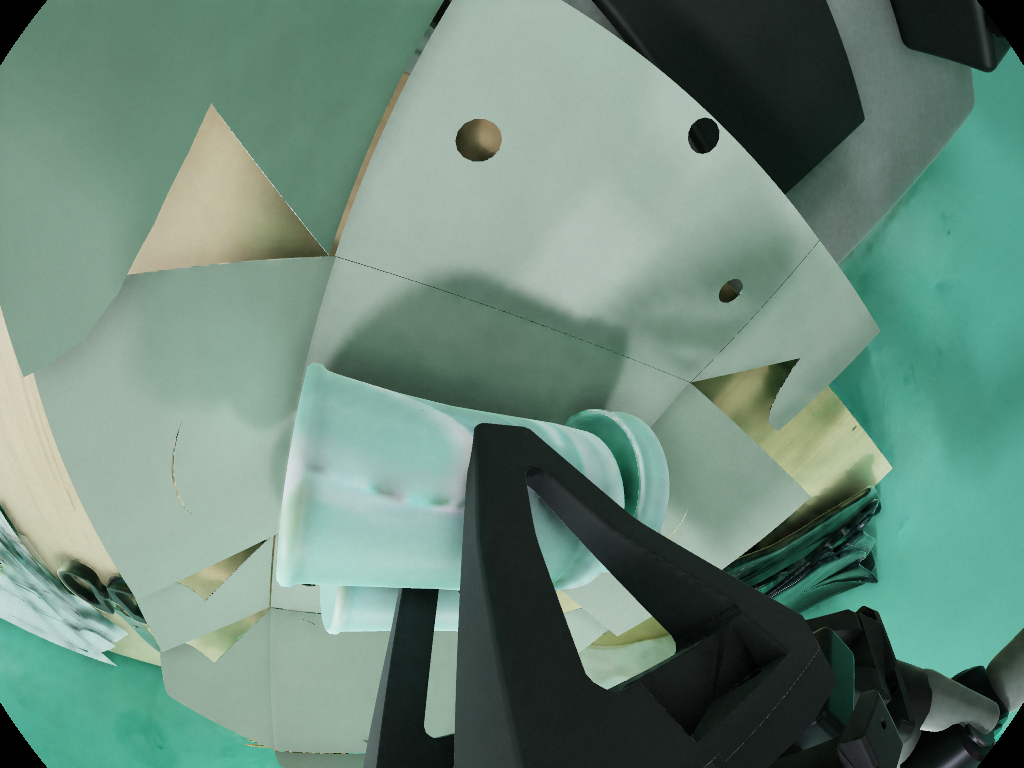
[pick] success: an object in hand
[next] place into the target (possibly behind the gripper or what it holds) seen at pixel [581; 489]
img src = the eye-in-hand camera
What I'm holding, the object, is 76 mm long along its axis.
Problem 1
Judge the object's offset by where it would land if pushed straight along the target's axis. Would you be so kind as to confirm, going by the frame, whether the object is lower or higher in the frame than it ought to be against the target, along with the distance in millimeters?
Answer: Lower, 6.2 mm
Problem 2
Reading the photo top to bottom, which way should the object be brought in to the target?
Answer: Toward the top
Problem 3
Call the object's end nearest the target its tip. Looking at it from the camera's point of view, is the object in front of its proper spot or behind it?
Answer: front
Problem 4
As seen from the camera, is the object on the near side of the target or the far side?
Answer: near
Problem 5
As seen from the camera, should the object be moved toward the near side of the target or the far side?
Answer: far
